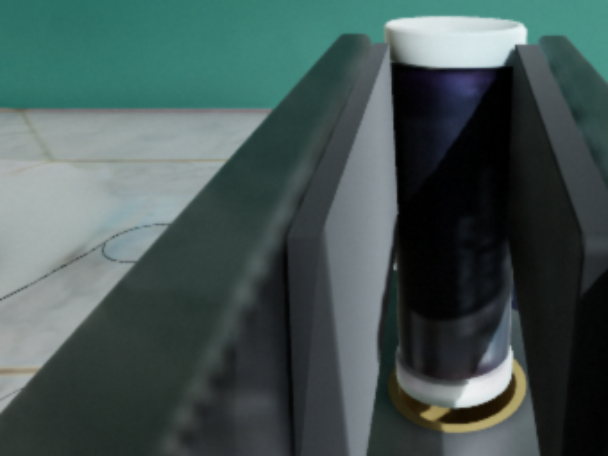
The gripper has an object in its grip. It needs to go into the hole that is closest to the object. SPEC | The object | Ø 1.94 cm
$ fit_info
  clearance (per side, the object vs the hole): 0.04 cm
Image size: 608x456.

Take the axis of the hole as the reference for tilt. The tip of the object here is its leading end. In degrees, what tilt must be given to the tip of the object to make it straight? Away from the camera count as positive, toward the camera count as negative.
+4°
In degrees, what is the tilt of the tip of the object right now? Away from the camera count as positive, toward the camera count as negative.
-4°
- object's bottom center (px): [454, 373]
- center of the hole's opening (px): [457, 381]
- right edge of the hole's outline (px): [516, 381]
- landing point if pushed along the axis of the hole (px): [454, 382]
